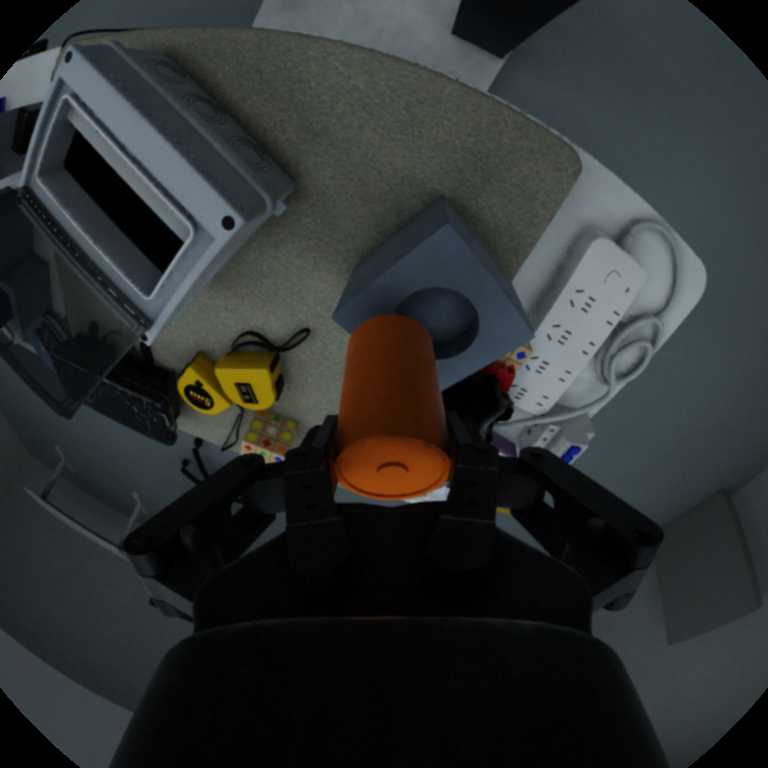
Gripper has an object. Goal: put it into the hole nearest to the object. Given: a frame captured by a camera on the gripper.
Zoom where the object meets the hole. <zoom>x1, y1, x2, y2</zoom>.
<zoom>230, 180, 520, 470</zoom>
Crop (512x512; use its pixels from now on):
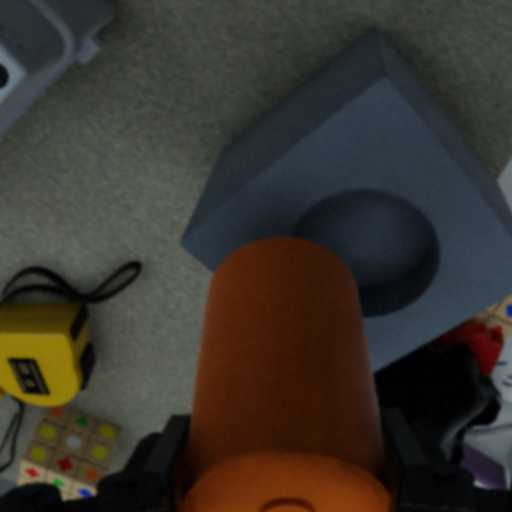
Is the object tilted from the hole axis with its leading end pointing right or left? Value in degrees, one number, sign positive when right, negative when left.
-6
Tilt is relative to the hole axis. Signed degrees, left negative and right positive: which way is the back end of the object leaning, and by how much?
+6°
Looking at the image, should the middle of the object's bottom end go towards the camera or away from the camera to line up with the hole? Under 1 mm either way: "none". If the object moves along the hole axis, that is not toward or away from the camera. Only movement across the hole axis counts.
towards
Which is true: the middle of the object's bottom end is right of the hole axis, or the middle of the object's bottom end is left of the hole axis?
left
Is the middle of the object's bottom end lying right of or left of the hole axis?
left
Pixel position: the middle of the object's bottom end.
(282, 300)
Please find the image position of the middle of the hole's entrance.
(363, 258)
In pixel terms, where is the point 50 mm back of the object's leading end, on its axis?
(285, 416)
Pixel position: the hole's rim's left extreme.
(286, 252)
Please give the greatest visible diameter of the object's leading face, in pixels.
150 px
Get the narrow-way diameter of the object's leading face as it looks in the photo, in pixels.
120 px
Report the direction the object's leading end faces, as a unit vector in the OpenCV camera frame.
[0.00, -0.68, 0.73]
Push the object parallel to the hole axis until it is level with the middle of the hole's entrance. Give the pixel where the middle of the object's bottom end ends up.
(288, 265)
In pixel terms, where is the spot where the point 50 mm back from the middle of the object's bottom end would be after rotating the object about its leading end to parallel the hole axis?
(264, 416)
